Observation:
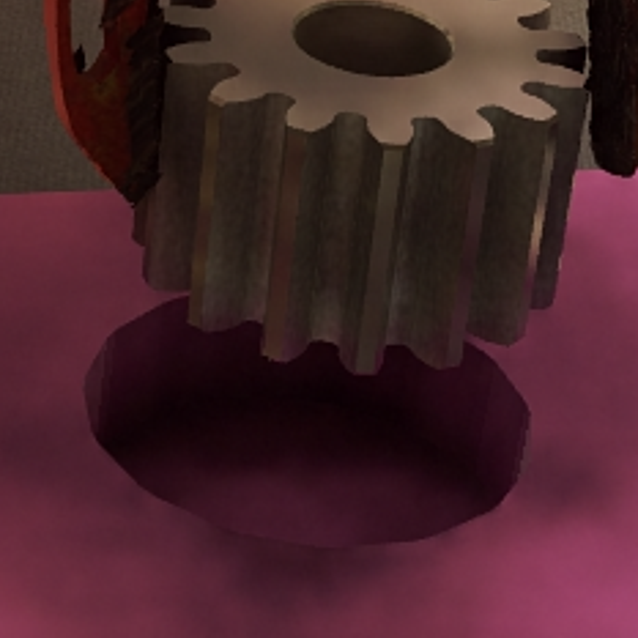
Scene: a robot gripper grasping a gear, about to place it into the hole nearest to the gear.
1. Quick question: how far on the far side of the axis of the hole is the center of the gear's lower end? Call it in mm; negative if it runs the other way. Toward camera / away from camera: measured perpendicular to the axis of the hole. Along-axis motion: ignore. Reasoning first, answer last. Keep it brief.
Bottom at (345, 259), hole at (310, 408)
Gap along the axis ≈ 19.7 mm
Pushed straight in, it lands at (321, 421)
Its miss has a component of 10.7 px nearer to the camera
Scale that way ≈ 5.49 px/mm
Offset = 10.7 / 5.49 = 1.9 mm
Answer: -1.9
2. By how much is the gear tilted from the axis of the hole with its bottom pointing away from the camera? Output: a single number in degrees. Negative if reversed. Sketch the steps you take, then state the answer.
If it were straight, the gear would be seen about 58° from end-on
It's seen about 59° from end-on
Its rear end leans 59 - 58 = 1° further from the camera, so its bottom points nearer to the camera
Answer: -1
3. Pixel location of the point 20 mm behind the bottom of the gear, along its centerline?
(367, 82)
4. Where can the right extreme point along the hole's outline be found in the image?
(534, 441)
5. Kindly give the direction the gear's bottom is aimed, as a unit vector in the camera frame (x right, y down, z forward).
[-0.13, 0.83, 0.53]
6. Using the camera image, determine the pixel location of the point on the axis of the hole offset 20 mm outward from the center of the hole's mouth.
(334, 245)
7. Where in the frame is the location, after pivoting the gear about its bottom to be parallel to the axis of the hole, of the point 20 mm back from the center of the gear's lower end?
(371, 84)
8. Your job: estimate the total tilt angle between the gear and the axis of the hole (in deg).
1°
